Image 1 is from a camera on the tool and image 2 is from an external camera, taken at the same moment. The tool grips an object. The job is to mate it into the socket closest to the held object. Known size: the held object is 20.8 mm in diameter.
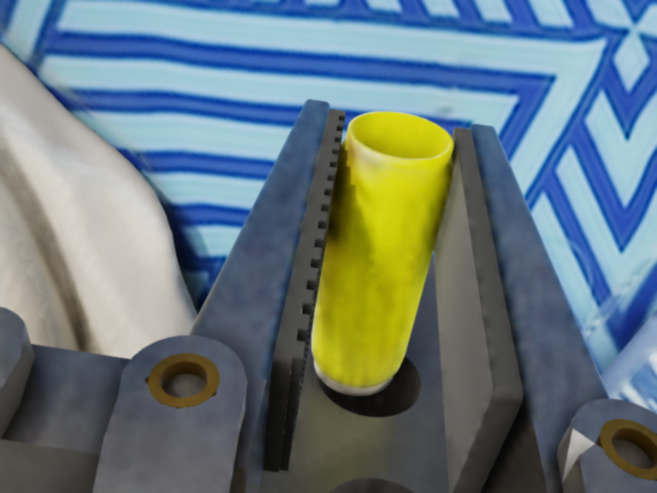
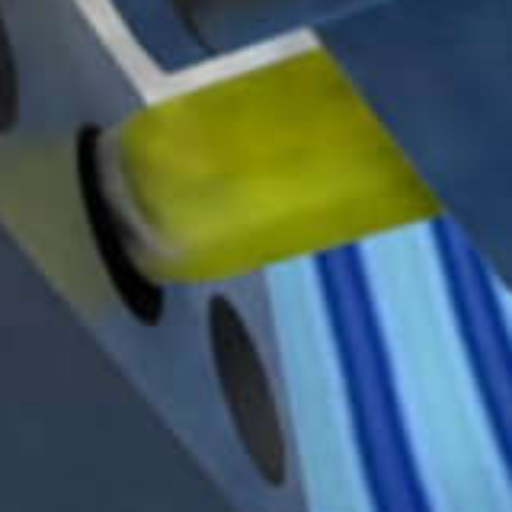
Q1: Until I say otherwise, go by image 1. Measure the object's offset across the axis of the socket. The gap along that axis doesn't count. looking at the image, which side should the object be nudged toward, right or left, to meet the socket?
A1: right
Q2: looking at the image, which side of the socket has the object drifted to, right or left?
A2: left
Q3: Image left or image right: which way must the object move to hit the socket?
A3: Image right
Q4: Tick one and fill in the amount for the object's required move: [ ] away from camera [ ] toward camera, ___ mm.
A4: Toward camera, 1.7 mm
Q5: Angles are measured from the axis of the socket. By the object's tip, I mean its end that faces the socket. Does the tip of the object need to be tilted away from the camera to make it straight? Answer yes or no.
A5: no
